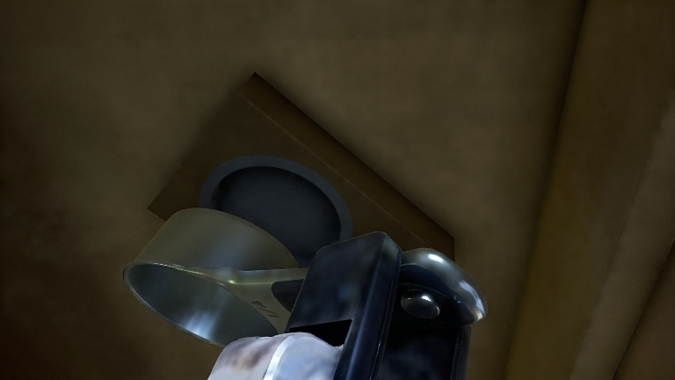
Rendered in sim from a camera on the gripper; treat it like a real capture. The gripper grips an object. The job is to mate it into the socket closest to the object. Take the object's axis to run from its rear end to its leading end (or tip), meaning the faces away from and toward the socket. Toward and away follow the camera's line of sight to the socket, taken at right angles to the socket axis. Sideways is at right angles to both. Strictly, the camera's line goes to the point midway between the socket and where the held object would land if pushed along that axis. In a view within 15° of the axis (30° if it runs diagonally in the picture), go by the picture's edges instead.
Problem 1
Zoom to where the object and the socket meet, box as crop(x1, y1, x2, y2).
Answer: crop(50, 20, 410, 380)
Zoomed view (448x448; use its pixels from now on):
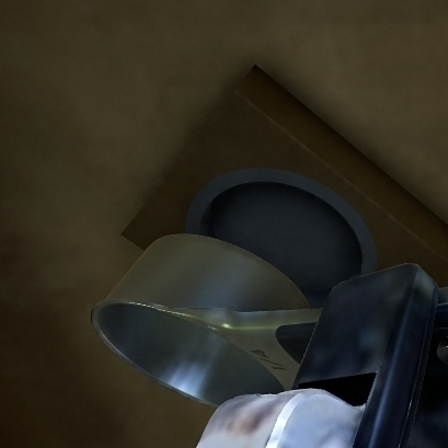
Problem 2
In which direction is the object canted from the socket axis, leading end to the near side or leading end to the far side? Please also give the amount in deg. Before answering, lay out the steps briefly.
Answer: Leading end at x=232, y=289
30 mm back along its center line: x=182, y=380
If it were straight, that would be at x=192, y=369
The difference has a component of 17.2 px to the far side
At about 2.17 px/mm, that's 17.2 / 2.17 = 7.9 mm
Its rear end leans asin(7.9 / 30) = 15° that way, so its leading end points to the near side
So: near side, 15°
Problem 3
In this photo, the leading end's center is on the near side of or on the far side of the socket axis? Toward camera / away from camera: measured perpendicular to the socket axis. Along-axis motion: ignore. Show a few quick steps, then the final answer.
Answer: Leading end at x=232, y=289, socket at x=279, y=251
Gap along the axis ≈ 27.1 mm
Pushed straight in, it lands at x=260, y=233
Its miss has a component of 8.2 px to the near side
Scale that way ≈ 2.16 px/mm
Offset = 8.2 / 2.16 = 3.8 mm
So: near side
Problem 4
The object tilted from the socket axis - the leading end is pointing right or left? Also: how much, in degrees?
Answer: right, 3°
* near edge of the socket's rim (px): x=308, y=192
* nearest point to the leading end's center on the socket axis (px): x=255, y=308
